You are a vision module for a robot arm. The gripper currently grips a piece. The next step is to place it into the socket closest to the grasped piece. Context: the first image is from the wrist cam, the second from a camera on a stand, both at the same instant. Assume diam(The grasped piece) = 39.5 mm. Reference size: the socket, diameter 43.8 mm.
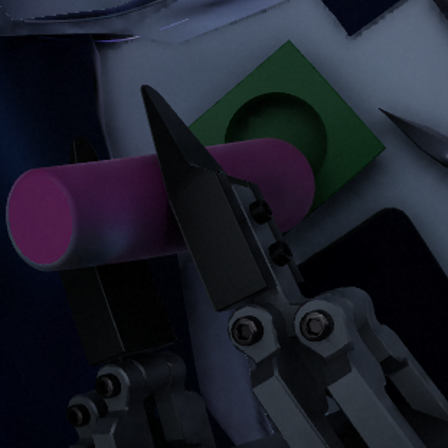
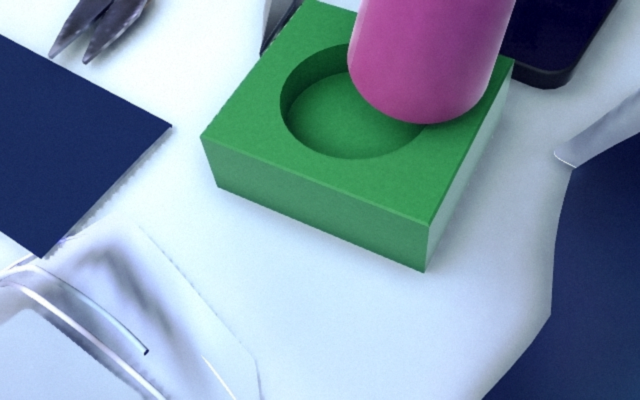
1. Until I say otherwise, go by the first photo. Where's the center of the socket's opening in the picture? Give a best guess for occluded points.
(275, 143)

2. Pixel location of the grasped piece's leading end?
(267, 186)

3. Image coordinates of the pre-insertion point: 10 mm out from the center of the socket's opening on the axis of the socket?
(272, 142)

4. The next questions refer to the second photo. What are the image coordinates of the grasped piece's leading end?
(419, 61)

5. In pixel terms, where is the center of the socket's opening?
(356, 97)

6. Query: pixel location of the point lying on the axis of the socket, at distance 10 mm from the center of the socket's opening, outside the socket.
(355, 72)

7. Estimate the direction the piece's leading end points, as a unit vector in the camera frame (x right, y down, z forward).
[-0.04, 0.40, 0.92]

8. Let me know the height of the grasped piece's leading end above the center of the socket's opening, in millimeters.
8.5 mm

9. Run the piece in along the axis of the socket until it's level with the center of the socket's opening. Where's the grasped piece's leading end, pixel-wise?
(417, 82)

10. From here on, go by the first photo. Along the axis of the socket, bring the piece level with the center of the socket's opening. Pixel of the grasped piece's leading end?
(269, 186)

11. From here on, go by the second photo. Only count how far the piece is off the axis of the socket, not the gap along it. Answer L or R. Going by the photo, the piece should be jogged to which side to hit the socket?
L

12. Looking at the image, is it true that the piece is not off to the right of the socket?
No

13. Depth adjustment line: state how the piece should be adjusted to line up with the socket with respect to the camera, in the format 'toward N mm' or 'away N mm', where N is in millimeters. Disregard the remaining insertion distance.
toward 5.5 mm

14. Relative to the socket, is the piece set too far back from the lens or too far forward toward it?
Too far back from the lens, 5.5 mm.

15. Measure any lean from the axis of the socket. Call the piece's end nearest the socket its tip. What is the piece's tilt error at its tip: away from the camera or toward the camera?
The tip is off by 10° away from the camera.

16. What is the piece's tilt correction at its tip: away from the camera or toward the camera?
The tip needs 10° toward the camera.

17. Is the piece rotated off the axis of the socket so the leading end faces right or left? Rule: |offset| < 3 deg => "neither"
left

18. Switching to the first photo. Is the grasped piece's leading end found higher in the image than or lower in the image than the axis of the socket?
lower

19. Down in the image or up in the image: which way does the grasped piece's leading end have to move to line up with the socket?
up
